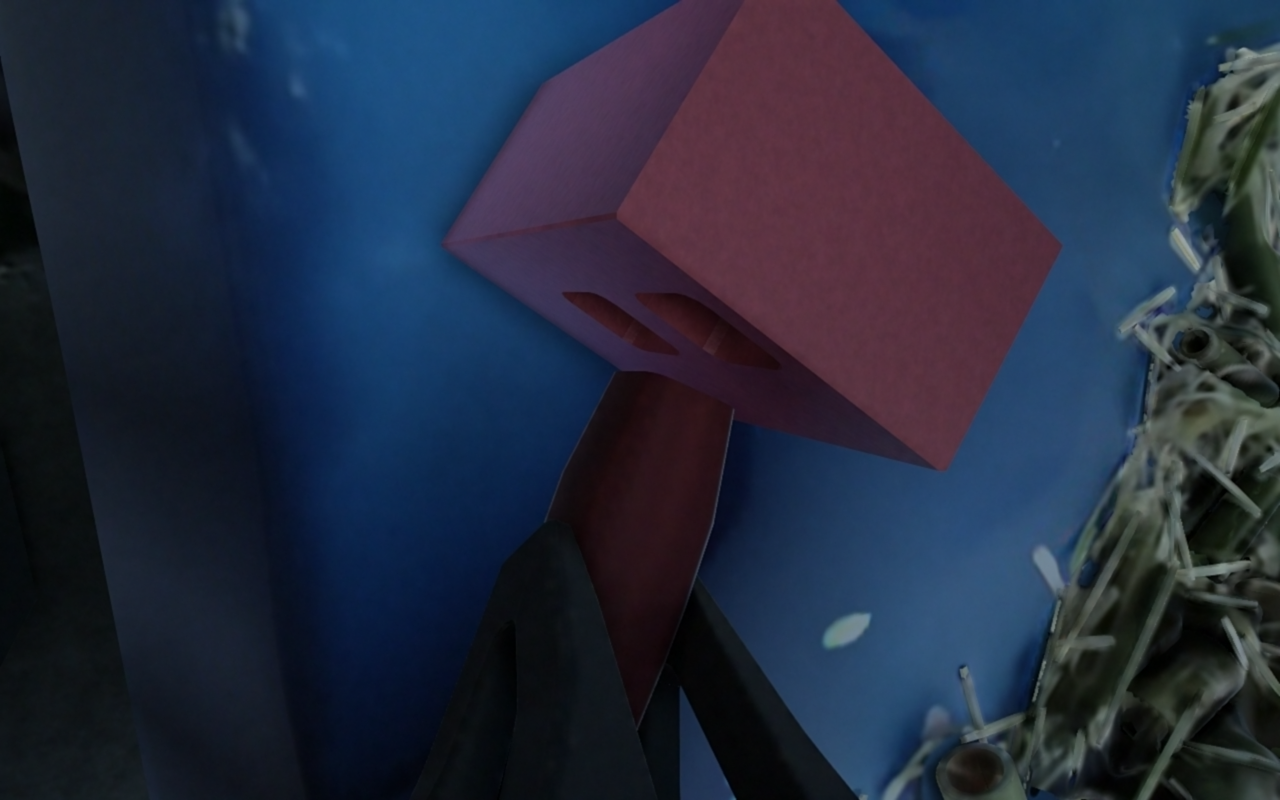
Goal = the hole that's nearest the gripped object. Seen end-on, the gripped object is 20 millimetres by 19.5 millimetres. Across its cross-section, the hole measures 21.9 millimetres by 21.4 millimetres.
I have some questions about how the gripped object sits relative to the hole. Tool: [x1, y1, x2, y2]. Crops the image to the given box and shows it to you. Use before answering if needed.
[440, 240, 840, 640]
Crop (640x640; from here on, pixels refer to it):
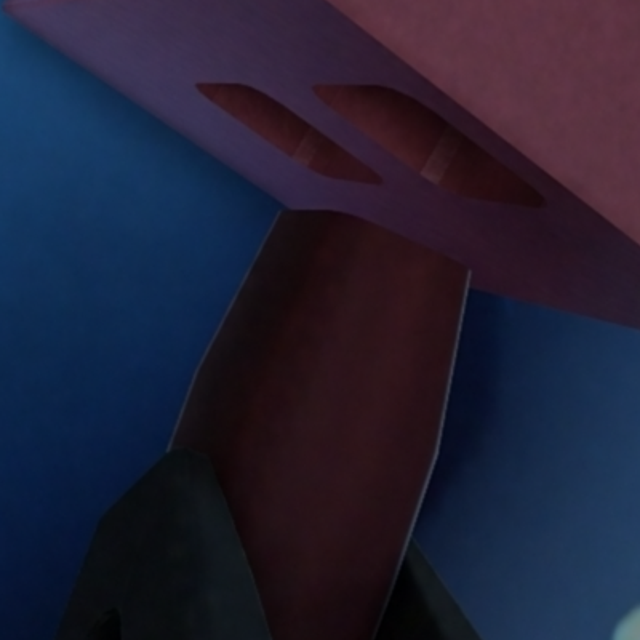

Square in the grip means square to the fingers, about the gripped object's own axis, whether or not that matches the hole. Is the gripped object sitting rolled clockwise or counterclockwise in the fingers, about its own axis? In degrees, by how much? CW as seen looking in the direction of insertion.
counterclockwise, 1°
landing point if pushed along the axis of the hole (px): (430,141)

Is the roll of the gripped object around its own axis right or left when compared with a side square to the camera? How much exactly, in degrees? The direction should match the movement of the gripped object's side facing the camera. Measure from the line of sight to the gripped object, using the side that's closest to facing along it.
right, 29°

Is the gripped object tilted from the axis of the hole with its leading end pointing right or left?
left

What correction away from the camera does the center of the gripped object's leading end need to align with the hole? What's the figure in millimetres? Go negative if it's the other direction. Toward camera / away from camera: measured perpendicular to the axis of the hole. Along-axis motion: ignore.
2.4

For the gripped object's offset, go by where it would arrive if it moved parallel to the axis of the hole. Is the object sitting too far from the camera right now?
No
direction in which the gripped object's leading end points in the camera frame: [0.33, -0.93, 0.14]
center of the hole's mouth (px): (426,145)
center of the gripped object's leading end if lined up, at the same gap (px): (370,243)
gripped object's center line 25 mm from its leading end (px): (287,489)
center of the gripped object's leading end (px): (373,240)
